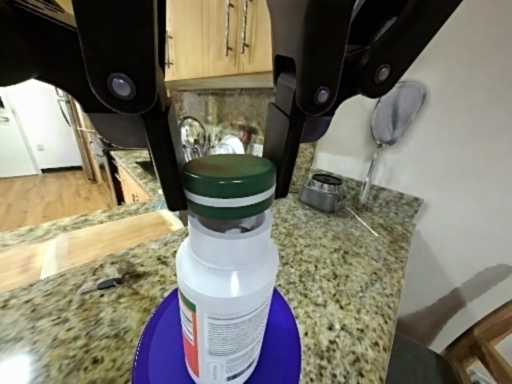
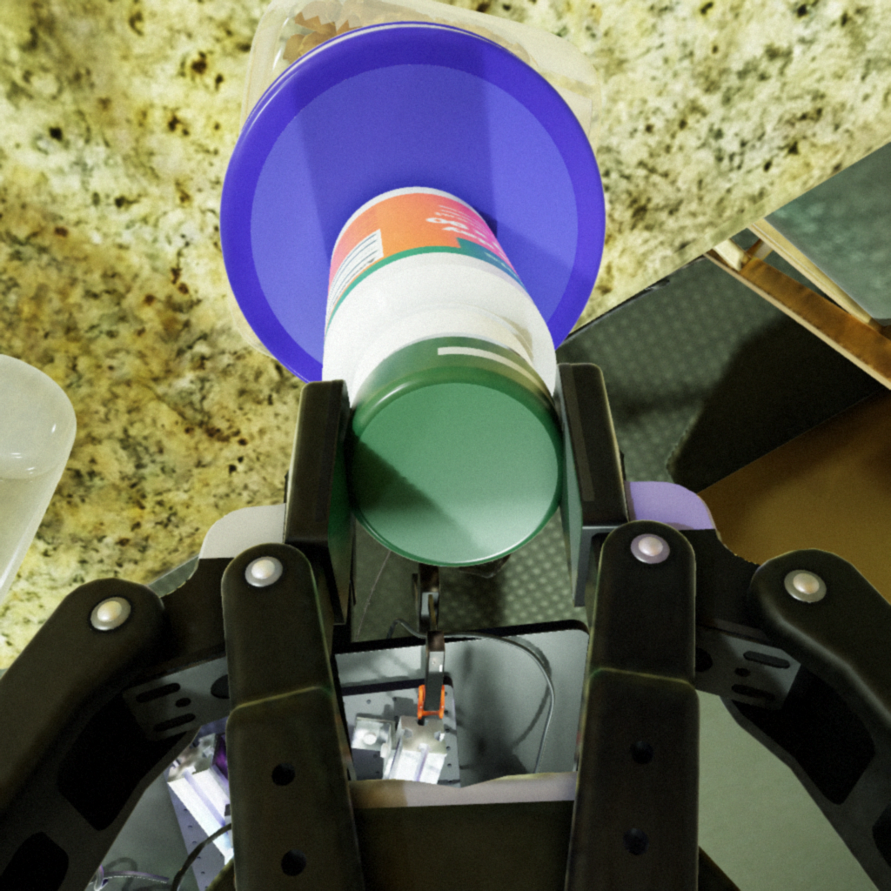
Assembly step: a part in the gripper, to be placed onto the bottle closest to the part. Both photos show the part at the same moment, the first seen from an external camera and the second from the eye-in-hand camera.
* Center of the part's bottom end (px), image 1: [231, 195]
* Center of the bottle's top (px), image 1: [232, 212]
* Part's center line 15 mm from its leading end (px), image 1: [230, 163]
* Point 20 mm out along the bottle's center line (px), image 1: [234, 170]
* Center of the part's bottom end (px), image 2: [453, 435]
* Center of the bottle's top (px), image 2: [451, 425]
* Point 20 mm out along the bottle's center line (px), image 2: [463, 477]
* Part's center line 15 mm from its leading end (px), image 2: [454, 476]
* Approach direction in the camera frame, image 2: [-0.10, -0.46, 0.88]
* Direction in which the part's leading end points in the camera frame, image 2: [-0.01, -0.47, 0.88]
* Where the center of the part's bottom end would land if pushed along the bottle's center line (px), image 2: [448, 417]
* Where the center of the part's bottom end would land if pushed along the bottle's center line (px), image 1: [230, 210]

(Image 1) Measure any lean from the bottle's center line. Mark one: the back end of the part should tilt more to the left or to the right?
right

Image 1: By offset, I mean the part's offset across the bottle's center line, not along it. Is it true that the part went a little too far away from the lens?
Yes

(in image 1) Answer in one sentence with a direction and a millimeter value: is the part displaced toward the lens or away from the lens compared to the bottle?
It is displaced 1.7 mm away from the lens.

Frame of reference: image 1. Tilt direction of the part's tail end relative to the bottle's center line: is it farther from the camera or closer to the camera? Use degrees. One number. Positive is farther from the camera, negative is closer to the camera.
-1

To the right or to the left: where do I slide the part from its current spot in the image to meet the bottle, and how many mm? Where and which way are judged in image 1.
To the right, 0.7 mm

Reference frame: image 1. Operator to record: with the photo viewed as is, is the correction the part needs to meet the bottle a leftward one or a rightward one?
Rightward

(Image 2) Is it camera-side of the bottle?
Yes.
